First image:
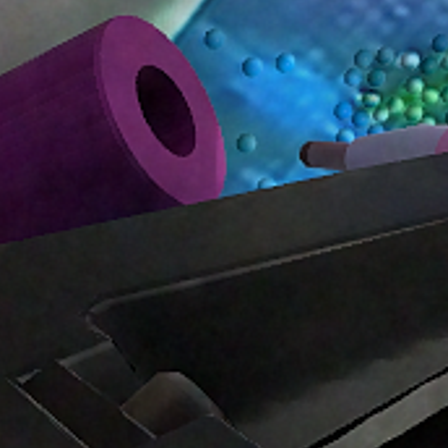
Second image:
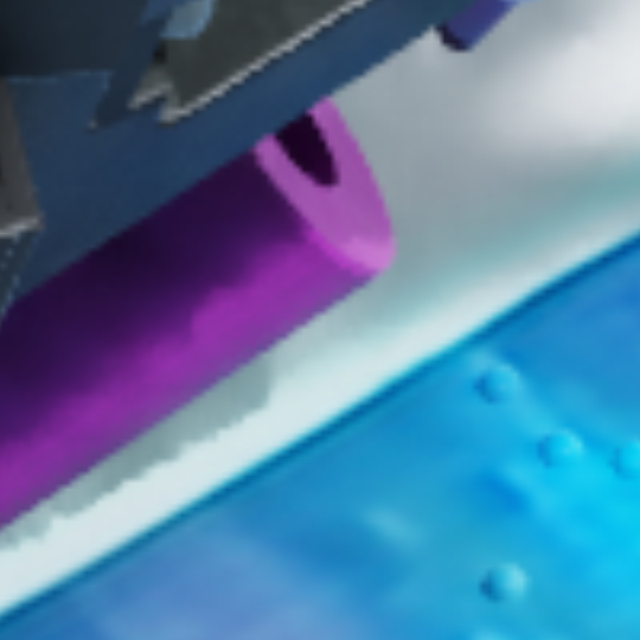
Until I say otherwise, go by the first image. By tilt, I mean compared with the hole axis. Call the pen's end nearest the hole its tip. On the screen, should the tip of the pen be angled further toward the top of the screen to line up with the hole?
No

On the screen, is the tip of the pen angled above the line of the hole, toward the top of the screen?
Yes

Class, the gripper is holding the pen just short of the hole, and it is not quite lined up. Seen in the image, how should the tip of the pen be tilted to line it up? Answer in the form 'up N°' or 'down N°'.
down 20°

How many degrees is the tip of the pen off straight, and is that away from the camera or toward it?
22°, away from the camera

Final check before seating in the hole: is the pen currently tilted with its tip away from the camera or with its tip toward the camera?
It is tilted with its tip 22° away from the camera.

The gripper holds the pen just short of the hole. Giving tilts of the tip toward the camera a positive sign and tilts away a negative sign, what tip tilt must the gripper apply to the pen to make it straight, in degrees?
+22°

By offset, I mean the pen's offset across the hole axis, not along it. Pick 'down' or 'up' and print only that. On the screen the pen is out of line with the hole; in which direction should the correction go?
up

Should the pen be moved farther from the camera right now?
Yes

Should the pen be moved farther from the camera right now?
Yes
